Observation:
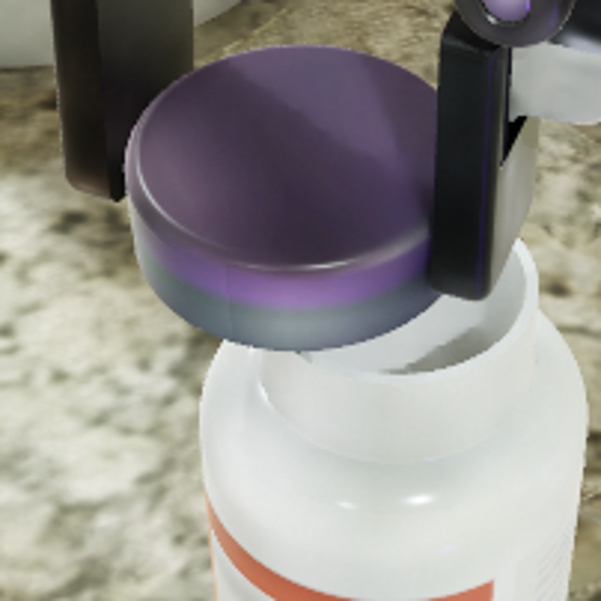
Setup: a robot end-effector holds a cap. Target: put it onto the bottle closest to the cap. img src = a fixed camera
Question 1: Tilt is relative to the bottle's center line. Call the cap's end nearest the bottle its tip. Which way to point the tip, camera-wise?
Toward the camera.

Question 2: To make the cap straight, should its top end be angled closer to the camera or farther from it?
It should be angled farther from the camera.

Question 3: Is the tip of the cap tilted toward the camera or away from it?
away

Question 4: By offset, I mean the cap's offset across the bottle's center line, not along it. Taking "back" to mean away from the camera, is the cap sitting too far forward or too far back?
too far back

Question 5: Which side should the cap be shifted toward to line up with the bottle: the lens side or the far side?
the lens side

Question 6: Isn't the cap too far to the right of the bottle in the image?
No
